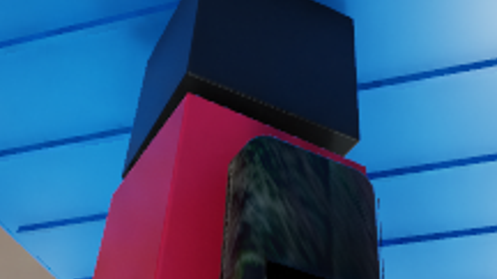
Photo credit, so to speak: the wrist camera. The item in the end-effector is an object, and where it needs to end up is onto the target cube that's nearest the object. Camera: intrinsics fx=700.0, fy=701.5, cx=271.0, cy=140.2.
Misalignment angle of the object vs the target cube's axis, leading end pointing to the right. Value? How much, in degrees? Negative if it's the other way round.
+1

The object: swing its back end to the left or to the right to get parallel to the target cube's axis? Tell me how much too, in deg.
1° right

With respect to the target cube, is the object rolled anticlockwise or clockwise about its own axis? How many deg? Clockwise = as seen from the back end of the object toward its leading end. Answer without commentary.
2° clockwise

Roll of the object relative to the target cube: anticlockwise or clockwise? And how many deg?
2° clockwise

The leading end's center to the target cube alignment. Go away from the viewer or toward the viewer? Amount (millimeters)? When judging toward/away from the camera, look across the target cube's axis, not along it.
2.5 mm away

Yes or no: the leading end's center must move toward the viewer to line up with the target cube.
no

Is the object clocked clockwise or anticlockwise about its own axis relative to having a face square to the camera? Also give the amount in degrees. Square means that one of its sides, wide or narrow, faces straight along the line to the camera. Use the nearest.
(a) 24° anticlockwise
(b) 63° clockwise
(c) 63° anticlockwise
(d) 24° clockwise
d

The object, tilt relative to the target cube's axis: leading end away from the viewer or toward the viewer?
toward

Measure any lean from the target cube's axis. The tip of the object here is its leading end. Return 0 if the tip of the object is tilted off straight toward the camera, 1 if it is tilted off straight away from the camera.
0
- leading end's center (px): (234, 180)
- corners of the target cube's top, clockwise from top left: (186, 71), (362, 140), (272, 230), (119, 180)
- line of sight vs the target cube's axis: 52°
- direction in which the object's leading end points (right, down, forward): [0.05, -0.78, 0.63]
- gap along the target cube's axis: 6.6 mm
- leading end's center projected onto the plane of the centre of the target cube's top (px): (236, 153)
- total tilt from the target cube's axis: 2°
